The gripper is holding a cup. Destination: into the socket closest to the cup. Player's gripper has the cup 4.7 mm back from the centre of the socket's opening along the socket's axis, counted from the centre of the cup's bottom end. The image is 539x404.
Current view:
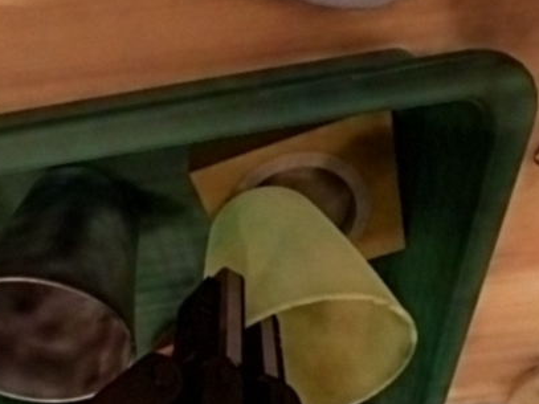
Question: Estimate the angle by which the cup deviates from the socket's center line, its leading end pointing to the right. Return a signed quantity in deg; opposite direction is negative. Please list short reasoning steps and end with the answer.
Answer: Leading end at (263, 230)
50 mm back along its center line: (287, 305)
If it were straight, that would be at (277, 300)
The difference has a component of 8.7 px to the right
At about 2.44 px/mm, that's 8.7 / 2.44 = 3.6 mm
Its back end leans asin(3.6 / 50) = 4° that way, so its leading end points to the left
Answer: -4
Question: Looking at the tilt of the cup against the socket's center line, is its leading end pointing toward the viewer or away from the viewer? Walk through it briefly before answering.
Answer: Leading end at (263, 230)
50 mm back along its center line: (287, 305)
If it were straight, that would be at (277, 300)
The difference has a component of 7.0 px away from the viewer
At about 1.71 px/mm, that's 7.0 / 1.71 = 4.1 mm
Its back end leans asin(4.1 / 50) = 5° that way, so its leading end points toward the viewer
Answer: toward
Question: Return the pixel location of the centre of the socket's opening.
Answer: (298, 219)
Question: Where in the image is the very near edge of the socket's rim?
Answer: (286, 168)
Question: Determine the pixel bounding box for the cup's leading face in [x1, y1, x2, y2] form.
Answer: [210, 184, 314, 269]
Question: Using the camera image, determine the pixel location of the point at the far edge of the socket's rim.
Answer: (307, 262)
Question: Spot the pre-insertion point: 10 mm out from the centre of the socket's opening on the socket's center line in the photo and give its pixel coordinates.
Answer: (301, 231)
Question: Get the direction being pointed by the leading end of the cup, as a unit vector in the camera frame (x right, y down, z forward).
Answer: [-0.16, -0.68, 0.71]
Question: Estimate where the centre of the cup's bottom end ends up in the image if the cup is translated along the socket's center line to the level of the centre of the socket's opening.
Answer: (262, 225)
